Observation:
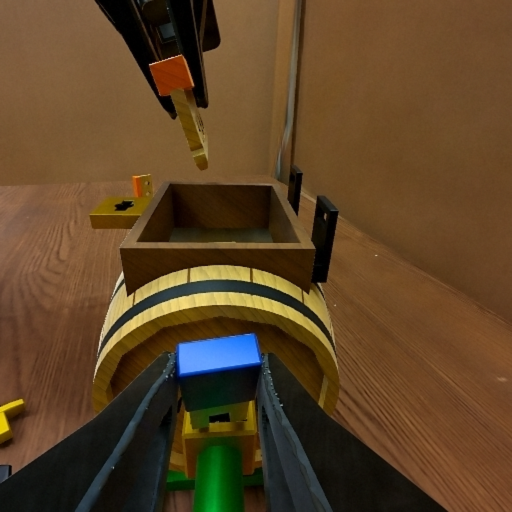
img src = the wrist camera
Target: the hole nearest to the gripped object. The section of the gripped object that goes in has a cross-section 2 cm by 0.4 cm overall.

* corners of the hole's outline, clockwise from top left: (192, 410), (246, 407), (247, 420), (191, 423)

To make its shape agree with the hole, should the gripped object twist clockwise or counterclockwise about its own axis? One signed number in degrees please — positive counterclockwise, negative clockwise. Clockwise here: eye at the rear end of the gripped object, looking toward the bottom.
-7

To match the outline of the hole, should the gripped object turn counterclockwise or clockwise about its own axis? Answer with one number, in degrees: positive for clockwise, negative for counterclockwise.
7

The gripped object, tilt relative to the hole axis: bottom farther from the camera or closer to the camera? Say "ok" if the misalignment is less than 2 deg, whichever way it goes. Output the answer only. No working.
farther

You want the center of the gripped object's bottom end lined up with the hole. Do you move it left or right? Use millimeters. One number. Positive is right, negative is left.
0
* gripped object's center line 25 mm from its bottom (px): (219, 393)
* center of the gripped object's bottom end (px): (219, 421)

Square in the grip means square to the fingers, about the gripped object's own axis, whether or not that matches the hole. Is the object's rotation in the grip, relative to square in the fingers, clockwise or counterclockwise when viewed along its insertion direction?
Counterclockwise

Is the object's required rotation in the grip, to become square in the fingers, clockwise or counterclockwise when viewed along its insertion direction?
Clockwise
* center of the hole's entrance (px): (220, 415)
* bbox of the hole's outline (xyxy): [191, 407, 247, 423]
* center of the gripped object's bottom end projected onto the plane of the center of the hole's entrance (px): (219, 425)
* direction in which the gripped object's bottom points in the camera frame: [-0.08, 0.72, 0.69]

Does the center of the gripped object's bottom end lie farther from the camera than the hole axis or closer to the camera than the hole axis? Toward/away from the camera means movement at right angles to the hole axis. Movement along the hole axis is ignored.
closer

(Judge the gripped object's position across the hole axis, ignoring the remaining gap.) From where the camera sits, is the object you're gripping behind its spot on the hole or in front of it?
In front
